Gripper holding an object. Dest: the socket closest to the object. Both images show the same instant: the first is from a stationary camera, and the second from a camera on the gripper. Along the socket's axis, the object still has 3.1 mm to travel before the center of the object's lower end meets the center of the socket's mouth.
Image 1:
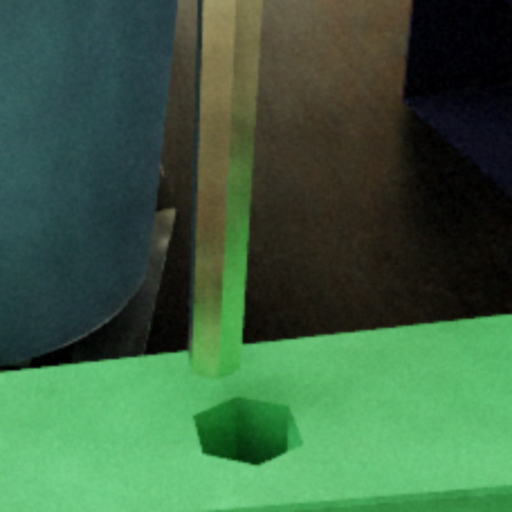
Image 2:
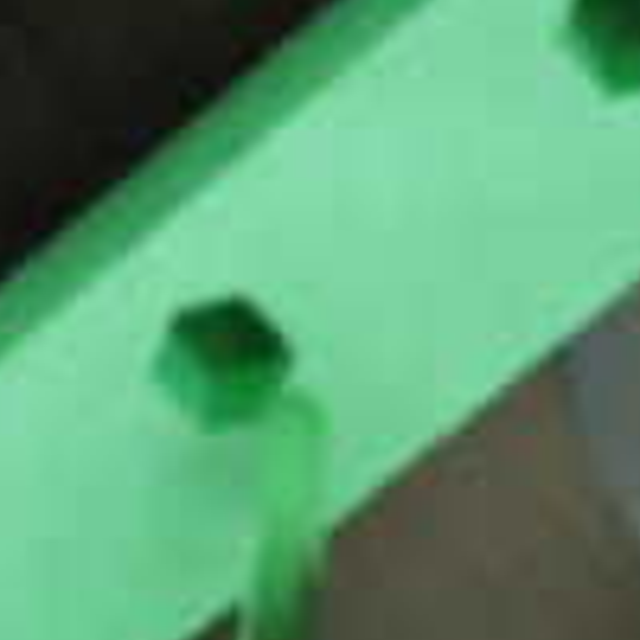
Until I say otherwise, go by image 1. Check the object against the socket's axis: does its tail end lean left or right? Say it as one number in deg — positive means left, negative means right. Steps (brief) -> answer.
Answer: Leading end at x=213, y=370
20 mm back along its center line: x=225, y=145
If it were straight, that would be at x=207, y=152
The difference has a component of 18.7 px right
At about 14.1 px/mm, that's 18.7 / 14.1 = 1.3 mm
Its tail end leans asin(1.3 / 20) = 4° that way, so its leading end points left
Answer: -4
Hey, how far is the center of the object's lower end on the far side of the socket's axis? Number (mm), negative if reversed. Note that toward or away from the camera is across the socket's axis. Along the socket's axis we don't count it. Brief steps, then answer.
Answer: Image 1: leading end at x=213, y=370, socket at x=246, y=429
Image 2: leading end at x=293, y=414, socket at x=223, y=363
Let g be the gap along the axis, d the offset away from image 1's camera, and s the offset to the right in image 1
s ≈ -2.6 mm
In image 1 it looks 5.1 mm out along the axis: 0.77 g + 0.64 d + 0.01 s = 5.1
In image 2 it looks 4.8 mm across the axis (right is positive): 0.63 d - 0.77 s = 4.8
Solving: g = 3.0 mm, d = 4.4 mm
Answer: 4.4
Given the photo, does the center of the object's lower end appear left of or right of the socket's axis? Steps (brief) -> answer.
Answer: Leading end at x=213, y=370, socket at x=246, y=429
Gap along the axis ≈ 3.1 mm
Pushed straight in, it lands at x=213, y=398
Its miss has a component of 32.1 px left
Scale that way ≈ 12.22 px/mm
Offset = 32.1 / 12.22 = 2.6 mm
Answer: left
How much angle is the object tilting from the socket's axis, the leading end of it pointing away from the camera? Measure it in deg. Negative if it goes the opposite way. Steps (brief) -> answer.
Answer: If it were straight, the object would be seen about 54° from end-on
It's seen about 57° from end-on
Its tail end leans 57 - 54 = 3° away from the camera, so its leading end points towards the camera
Answer: -3
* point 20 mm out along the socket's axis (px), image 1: x=245, y=214
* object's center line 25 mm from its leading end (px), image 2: x=269, y=580
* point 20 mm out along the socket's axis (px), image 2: x=208, y=462
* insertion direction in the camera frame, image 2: [0.06, -0.35, 0.93]
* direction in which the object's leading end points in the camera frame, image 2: [0.09, -0.42, 0.90]
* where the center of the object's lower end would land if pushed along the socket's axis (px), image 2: x=294, y=399
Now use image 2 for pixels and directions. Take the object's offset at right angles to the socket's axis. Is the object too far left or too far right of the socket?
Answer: right
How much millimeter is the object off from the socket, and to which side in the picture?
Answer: 4.7 mm to the right
